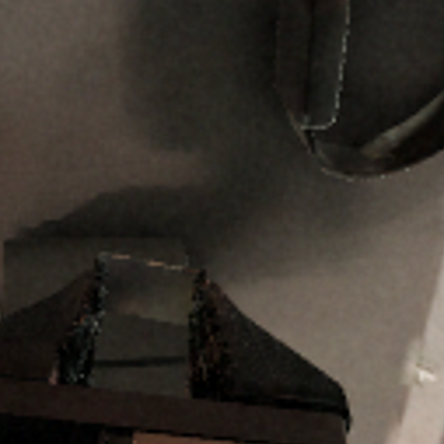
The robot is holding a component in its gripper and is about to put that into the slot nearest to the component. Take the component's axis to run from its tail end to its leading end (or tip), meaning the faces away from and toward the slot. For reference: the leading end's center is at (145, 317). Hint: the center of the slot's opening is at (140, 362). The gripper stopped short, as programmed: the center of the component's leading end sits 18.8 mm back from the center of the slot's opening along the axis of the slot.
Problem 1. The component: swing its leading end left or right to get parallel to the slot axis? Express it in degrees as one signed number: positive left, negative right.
0.1
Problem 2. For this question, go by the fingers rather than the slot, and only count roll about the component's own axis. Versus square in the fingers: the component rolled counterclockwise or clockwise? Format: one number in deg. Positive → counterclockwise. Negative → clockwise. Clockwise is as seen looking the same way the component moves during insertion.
-7.0
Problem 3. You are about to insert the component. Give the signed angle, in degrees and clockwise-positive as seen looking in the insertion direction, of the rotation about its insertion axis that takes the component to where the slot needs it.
-19.2°
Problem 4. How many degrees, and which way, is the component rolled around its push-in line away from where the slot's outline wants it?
19.2° clockwise.
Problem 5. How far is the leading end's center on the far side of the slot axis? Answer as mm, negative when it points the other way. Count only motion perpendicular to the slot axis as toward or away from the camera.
-0.4
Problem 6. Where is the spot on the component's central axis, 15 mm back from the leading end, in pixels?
(150, 276)
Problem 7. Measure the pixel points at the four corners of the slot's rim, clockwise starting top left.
(86, 360), (191, 356), (193, 364), (87, 369)
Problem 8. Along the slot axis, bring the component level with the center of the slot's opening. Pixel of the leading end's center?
(139, 363)
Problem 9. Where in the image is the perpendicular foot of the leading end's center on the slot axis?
(146, 316)
